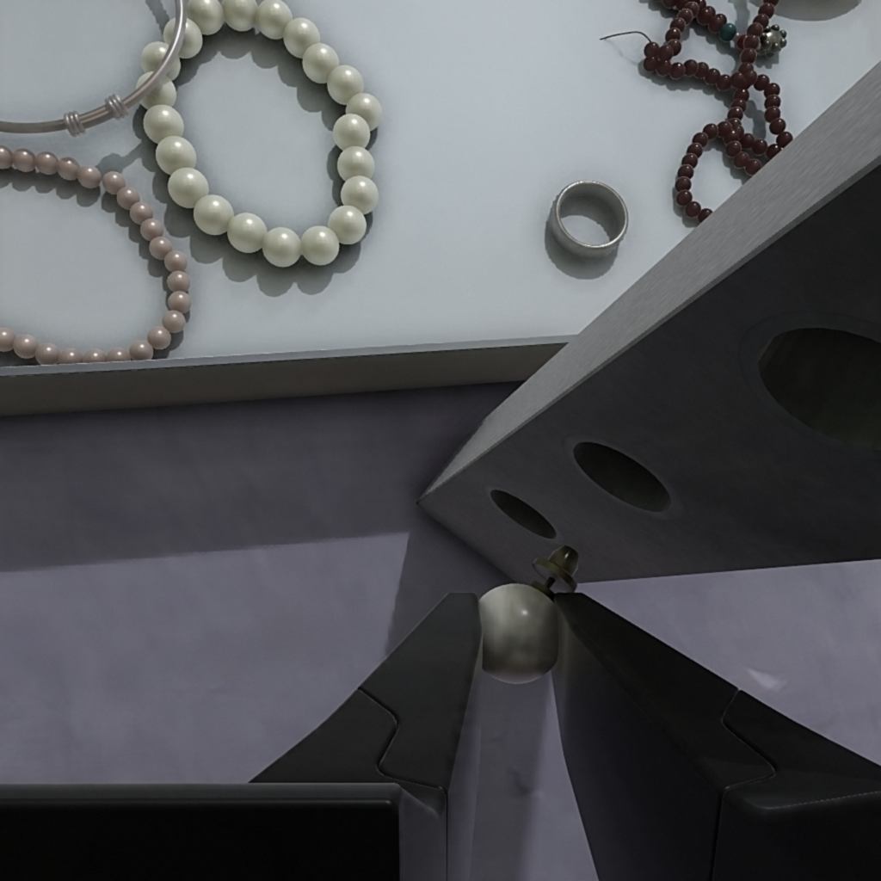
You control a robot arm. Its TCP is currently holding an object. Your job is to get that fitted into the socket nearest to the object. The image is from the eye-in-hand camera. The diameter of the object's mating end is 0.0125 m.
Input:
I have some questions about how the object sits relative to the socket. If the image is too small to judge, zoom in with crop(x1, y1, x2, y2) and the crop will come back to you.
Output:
crop(410, 430, 750, 770)
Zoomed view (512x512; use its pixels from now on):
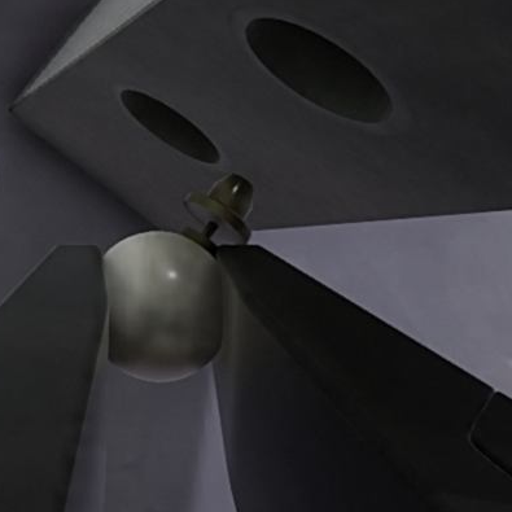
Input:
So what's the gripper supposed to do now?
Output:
Move the object 4.7 mm toward the viewer. Then slide it straight in.
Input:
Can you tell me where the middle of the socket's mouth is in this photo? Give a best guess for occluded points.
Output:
(316, 71)
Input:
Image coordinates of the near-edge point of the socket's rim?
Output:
(335, 43)
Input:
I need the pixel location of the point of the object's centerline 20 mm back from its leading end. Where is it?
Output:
(119, 362)
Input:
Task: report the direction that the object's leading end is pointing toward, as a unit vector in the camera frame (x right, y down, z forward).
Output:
[0.59, -0.76, 0.28]
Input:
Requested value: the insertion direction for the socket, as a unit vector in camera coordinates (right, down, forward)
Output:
[0.58, -0.76, 0.28]
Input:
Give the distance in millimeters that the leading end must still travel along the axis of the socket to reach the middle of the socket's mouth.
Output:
11.0 mm
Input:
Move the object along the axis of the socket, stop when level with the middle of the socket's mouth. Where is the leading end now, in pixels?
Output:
(306, 86)
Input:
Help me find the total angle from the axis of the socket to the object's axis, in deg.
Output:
1°
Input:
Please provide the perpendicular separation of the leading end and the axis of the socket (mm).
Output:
4.7 mm
